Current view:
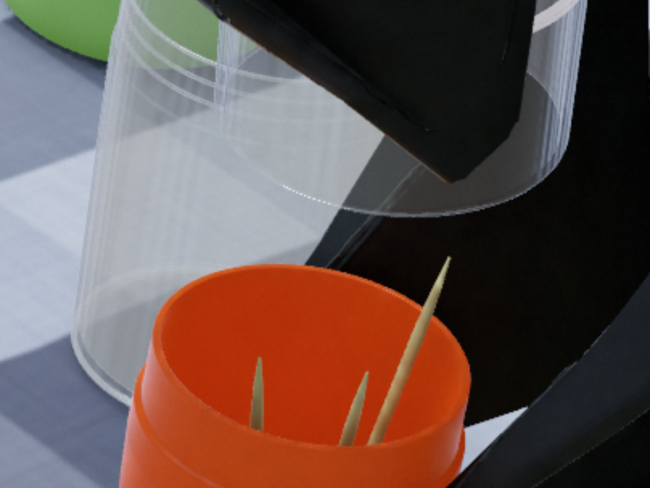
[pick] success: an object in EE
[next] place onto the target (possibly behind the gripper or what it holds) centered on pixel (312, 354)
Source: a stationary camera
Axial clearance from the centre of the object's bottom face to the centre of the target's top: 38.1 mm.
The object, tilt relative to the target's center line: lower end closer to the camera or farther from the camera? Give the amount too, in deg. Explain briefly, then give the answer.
Lower end at [391, 118]
10 mm back along its center line: [397, 55]
If it were straight, that would be at [403, 55]
The difference has a component of 1.3 px closer to the camera
At about 3.83 px/mm, that's 1.3 / 3.83 = 0.3 mm
Its top leans asin(0.3 / 10) = 2° that way, so its lower end points farther from the camera
Answer: Farther, 2 degrees
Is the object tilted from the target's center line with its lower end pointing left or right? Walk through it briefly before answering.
Lower end at [391, 118]
10 mm back along its center line: [397, 55]
If it were straight, that would be at [403, 55]
The difference has a component of 5.8 px left
At about 7.48 px/mm, that's 5.8 / 7.48 = 0.8 mm
Its top leans asin(0.8 / 10) = 5° that way, so its lower end points right
Answer: Right
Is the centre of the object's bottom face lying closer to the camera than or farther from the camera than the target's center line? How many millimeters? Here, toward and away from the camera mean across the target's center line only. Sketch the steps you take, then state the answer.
Lower end at [391, 118], target at [312, 354]
Gap along the axis ≈ 38.1 mm
Pushed straight on, it lands at [345, 349]
Its miss has a component of 11.1 px farther from the camera
Scale that way ≈ 4.02 px/mm
Offset = 11.1 / 4.02 = 2.8 mm
Answer: Farther, 2.8 mm
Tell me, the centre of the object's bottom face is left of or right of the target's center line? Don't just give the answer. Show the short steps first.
Lower end at [391, 118], target at [312, 354]
Gap along the axis ≈ 38.1 mm
Pushed straight on, it lands at [345, 349]
Its miss has a component of 31.5 px right
Scale that way ≈ 7.26 px/mm
Offset = 31.5 / 7.26 = 4.3 mm
Answer: Right
